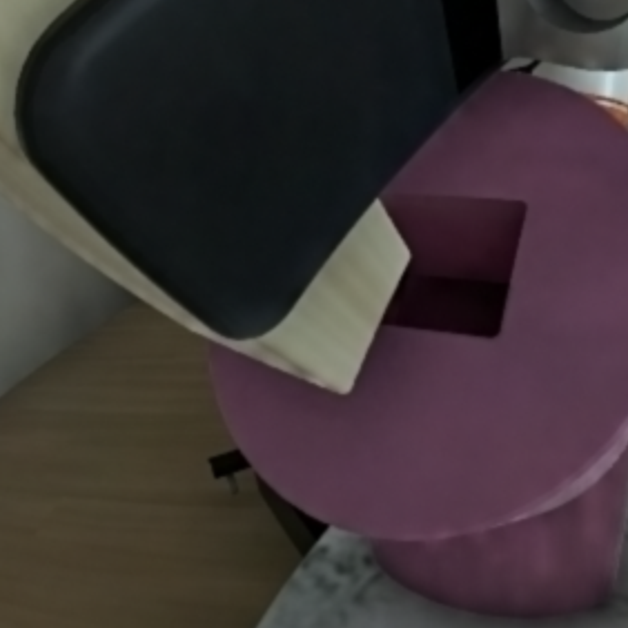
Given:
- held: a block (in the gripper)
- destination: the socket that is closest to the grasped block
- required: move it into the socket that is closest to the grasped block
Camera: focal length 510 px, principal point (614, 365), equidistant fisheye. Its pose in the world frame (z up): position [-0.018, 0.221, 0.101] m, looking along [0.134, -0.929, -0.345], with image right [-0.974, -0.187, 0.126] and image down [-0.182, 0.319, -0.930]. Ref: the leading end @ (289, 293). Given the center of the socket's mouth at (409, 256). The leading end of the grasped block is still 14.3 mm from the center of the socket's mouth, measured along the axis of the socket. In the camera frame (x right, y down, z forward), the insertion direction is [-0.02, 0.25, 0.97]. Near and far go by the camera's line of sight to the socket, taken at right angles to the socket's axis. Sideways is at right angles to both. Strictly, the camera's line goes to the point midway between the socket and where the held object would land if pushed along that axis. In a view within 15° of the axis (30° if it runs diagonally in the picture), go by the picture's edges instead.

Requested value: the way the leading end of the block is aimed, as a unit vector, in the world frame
[0.11, -0.78, -0.62]
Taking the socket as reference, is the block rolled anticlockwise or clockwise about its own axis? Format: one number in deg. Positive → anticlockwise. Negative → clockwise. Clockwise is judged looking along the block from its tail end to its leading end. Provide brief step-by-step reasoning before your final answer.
Across its leading end, its midline runs from (258, 360) to (321, 231)
Matched to the socket, that would run from (266, 363) to (313, 230)
So it's rolled about 9° clockwise
Final answer: -9
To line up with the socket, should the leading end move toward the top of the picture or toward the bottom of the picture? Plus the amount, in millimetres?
12.9 mm up
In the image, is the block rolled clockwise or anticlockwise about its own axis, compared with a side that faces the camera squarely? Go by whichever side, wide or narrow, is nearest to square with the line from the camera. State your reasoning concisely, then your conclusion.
Across its leading end, its midline runs from (258, 360) to (321, 231)
Square to the camera, that would run from (245, 351) to (335, 237)
So it's rolled about 17° anticlockwise
Final answer: Anticlockwise
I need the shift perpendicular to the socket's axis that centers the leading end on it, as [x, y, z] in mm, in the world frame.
[-4.8, -7.2, 9.5]
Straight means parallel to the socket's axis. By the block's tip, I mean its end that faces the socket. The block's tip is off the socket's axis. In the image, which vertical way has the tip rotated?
Down
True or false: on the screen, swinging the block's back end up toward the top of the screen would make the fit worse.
True
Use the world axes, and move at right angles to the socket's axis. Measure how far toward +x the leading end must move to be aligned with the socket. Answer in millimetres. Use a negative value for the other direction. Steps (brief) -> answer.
Move toward the bottom of the picture ≈ -12.9 mm, along [0.45, 0.55, -0.71]
Move away from the viewer ≈ 1.1 mm, along [0.89, -0.18, 0.42]
x: -12.9 × 0.45 + 1.1 × 0.89 = -4.8 mm
Final answer: -4.8
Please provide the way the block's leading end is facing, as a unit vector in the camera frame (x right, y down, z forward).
[-0.04, 0.31, 0.95]
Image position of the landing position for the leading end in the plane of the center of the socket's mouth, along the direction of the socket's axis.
(348, 335)
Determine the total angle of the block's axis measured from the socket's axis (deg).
4
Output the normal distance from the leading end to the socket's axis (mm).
12.9
